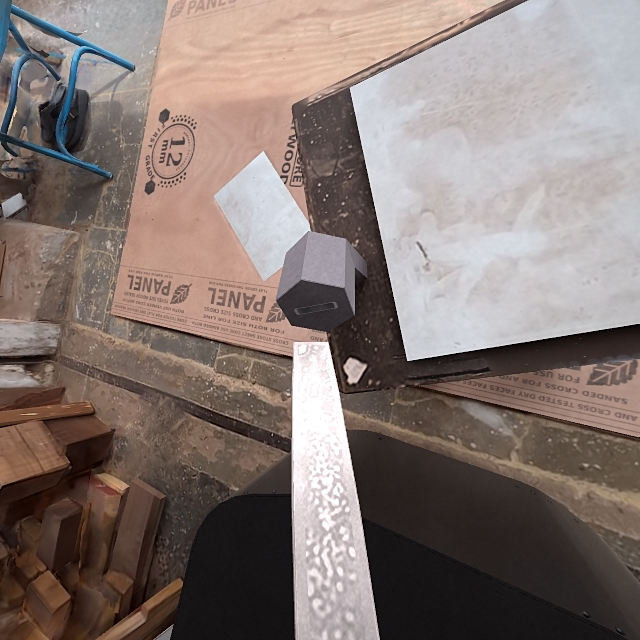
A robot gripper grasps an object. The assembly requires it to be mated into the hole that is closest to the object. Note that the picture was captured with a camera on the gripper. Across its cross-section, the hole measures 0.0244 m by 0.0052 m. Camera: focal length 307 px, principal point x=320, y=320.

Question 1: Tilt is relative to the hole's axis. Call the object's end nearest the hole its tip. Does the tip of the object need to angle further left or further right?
Further right

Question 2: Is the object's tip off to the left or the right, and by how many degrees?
The left, 10°

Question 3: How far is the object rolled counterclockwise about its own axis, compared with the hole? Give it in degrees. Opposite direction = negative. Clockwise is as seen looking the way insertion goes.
-27

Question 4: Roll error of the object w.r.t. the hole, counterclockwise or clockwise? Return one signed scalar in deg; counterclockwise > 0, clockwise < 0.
-27

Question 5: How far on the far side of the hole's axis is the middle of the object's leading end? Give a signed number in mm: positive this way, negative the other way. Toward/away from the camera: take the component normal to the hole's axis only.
-6

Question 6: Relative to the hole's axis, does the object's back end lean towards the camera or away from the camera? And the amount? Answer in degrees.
1 deg away

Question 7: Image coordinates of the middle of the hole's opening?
x=315, y=308

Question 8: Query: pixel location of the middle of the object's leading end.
x=310, y=343

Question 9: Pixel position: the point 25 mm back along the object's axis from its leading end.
x=314, y=384

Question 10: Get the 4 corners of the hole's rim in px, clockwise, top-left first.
x=296, y=308, x=332, y=302, x=335, y=308, x=299, y=314

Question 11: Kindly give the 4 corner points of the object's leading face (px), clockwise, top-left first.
x=293, y=341, x=328, y=341, x=328, y=344, x=292, y=344

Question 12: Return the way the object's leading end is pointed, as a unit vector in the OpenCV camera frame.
[-0.10, -0.79, 0.61]

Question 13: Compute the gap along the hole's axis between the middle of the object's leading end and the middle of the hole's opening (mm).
32

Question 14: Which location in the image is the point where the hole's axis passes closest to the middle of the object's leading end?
x=311, y=350

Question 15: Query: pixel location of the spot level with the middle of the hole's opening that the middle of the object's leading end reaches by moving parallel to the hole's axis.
x=315, y=301

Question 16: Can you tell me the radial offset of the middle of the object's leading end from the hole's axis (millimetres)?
6
